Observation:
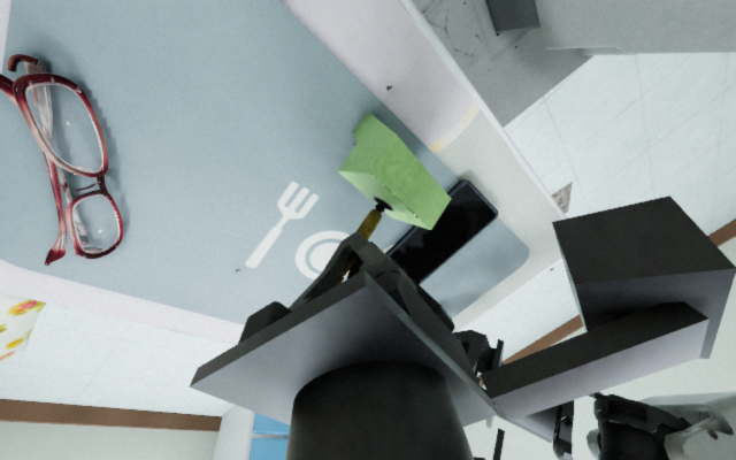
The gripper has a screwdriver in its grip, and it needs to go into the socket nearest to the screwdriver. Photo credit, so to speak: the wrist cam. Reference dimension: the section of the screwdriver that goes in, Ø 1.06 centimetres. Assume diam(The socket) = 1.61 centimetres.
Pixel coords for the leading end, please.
(380, 207)
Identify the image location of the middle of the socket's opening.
(383, 203)
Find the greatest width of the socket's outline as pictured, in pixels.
21 px
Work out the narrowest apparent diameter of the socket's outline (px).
5 px
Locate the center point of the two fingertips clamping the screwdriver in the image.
(357, 242)
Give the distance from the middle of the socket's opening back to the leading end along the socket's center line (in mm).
1 mm
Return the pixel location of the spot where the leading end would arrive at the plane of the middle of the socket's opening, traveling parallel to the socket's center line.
(381, 205)
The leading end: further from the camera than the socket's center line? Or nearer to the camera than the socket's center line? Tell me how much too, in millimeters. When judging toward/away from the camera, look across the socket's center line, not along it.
Hard to tell from this view: probably between 4 mm further and 21 mm further. I'd look again from closer, or from another side.
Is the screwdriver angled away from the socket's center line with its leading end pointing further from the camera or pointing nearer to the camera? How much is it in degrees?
Further, 21 degrees
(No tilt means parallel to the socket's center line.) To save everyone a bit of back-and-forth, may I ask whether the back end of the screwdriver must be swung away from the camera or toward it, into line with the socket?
Away
